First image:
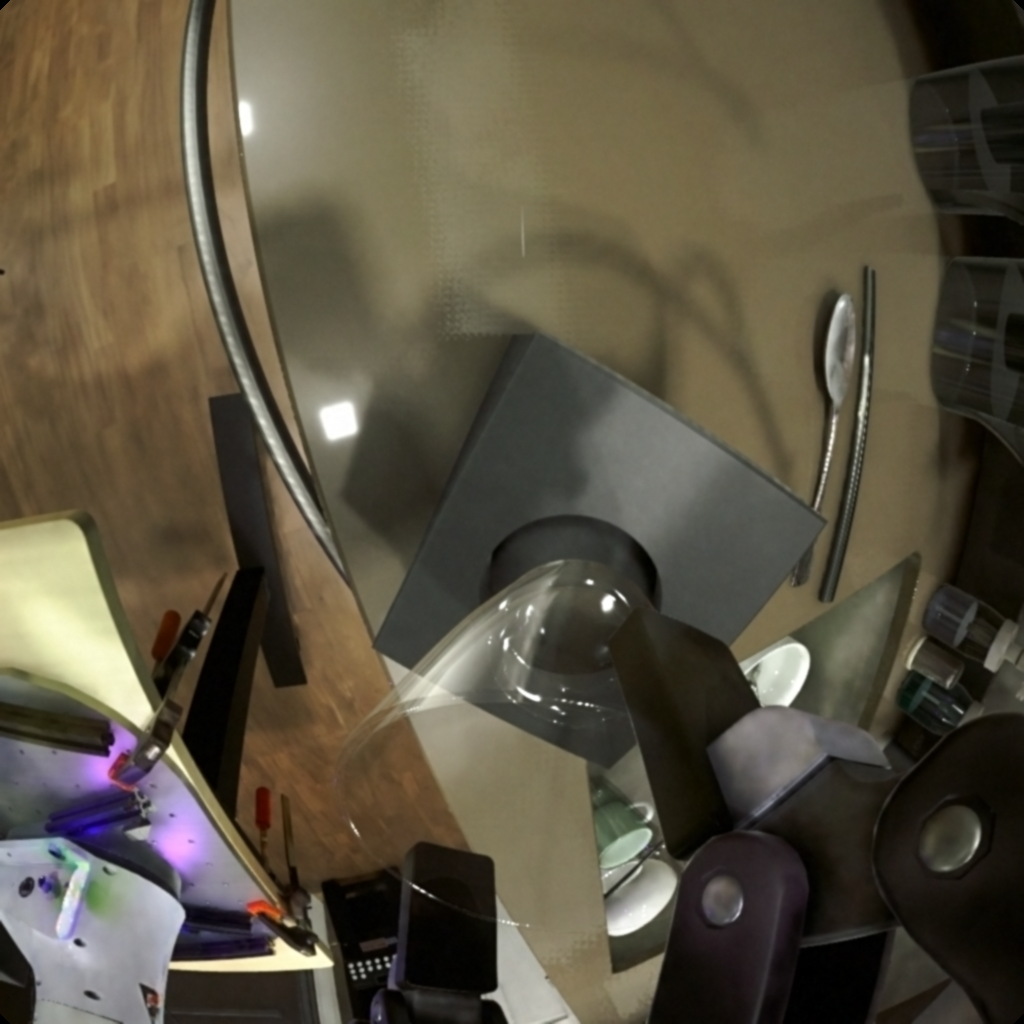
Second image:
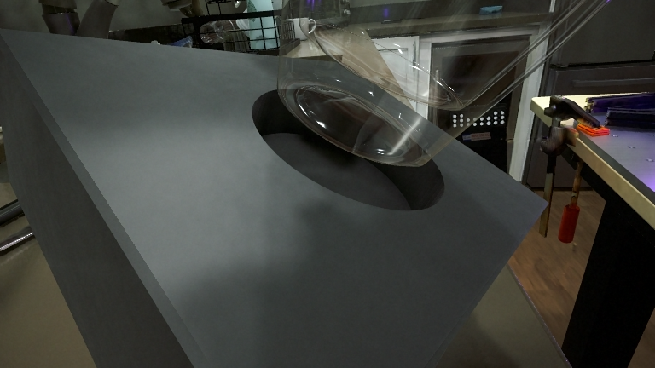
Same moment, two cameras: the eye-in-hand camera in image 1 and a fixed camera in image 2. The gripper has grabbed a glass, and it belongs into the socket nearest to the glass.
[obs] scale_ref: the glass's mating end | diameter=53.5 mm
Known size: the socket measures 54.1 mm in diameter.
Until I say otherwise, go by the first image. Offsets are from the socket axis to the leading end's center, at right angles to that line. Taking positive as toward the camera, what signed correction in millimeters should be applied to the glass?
+6.7 mm
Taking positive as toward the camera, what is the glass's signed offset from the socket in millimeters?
-6.7 mm
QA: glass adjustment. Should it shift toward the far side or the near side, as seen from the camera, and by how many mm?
Near side, 6.7 mm
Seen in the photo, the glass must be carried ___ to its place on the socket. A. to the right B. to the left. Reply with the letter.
B
